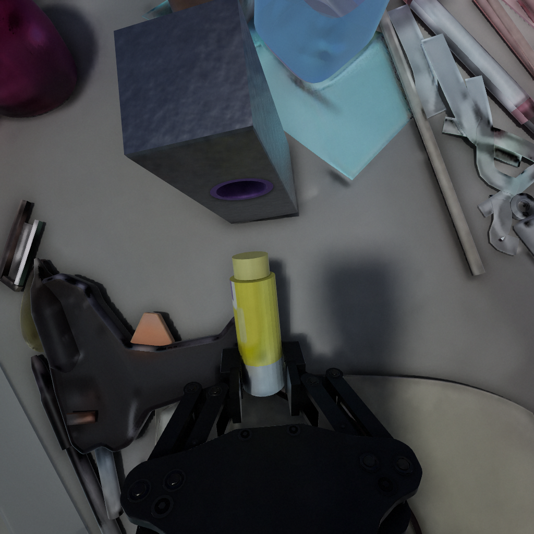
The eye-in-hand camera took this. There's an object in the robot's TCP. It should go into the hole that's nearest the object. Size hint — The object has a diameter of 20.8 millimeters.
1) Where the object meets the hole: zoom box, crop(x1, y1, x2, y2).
crop(60, 140, 380, 460)
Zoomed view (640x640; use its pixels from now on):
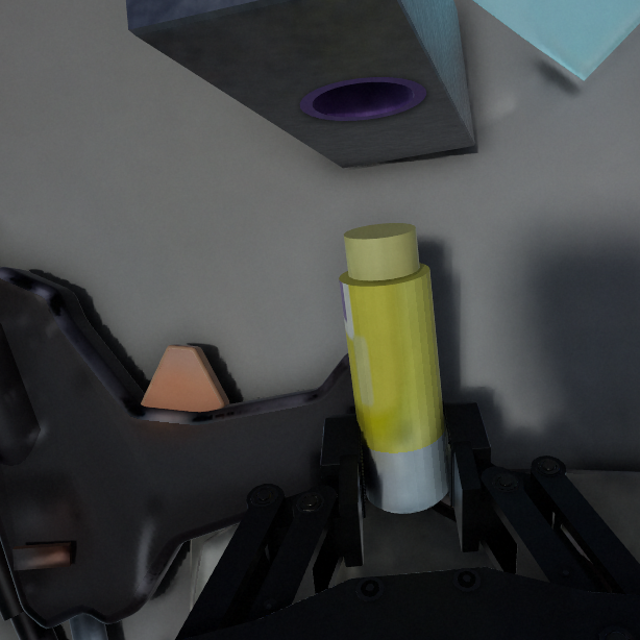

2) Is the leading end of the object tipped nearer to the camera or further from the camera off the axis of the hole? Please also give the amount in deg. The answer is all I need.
Nearer, 19°

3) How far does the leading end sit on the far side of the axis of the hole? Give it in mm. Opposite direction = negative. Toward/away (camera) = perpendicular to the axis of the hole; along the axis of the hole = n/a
+10.8

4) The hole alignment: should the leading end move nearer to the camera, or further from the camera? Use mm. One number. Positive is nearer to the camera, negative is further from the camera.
+10.8

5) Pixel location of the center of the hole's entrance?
(363,100)

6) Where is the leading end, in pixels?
(379,230)

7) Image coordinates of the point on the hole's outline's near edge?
(361,82)

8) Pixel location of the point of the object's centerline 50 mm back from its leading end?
(402,433)

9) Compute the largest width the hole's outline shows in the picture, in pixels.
102 px

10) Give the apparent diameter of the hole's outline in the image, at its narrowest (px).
34 px

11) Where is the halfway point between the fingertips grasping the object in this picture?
(401,424)

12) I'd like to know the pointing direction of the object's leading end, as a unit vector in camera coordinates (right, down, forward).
[-0.10, -0.97, -0.23]

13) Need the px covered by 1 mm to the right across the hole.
4.7

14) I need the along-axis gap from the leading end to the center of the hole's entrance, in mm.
26.5 mm

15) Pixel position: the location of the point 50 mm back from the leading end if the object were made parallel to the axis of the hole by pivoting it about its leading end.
(406,457)

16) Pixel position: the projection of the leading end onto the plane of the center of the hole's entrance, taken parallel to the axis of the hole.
(365,116)

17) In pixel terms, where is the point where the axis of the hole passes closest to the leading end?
(378,223)
